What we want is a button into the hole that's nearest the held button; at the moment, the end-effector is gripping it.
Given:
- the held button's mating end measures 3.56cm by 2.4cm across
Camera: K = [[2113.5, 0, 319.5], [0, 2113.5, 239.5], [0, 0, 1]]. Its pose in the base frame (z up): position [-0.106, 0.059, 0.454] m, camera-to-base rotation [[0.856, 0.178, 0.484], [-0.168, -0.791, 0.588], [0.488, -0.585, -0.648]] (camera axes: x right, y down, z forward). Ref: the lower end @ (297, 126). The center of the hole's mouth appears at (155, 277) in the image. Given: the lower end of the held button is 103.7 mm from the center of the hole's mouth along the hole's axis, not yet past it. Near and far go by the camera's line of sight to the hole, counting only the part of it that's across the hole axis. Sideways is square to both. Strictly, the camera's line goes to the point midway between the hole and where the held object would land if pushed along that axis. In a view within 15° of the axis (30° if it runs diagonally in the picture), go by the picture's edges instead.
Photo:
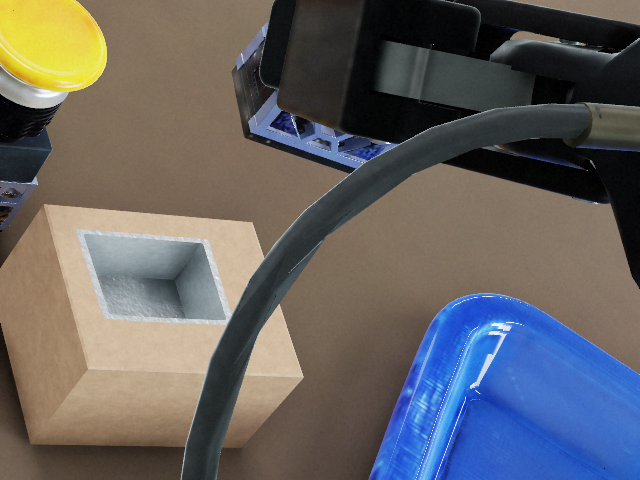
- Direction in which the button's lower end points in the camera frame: [-0.55, 0.60, 0.58]

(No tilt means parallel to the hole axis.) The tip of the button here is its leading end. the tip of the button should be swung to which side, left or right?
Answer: right

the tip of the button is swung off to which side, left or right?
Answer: left

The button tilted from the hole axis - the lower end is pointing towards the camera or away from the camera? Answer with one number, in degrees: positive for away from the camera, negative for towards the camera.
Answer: -5

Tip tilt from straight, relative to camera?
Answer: 5° toward the camera.

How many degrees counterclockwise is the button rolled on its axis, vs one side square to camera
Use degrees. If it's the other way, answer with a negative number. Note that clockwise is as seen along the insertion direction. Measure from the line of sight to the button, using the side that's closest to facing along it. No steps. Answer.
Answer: 34

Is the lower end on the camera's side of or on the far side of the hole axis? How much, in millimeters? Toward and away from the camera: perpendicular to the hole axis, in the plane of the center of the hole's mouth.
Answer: 37.5 mm to the camera's side

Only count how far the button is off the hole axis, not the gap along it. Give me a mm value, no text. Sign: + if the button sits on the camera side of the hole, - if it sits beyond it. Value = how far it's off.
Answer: 37.5

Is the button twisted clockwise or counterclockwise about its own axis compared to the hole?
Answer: Clockwise

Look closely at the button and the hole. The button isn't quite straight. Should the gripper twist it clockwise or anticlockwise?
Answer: anticlockwise

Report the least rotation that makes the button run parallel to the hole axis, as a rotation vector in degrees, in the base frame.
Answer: [3, -5, 0]
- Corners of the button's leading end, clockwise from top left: (229, 71), (350, 115), (364, 181), (240, 138)

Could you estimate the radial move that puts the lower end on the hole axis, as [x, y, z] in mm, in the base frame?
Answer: [17.9, 33.3, 0.0]
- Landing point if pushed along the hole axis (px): (111, 365)
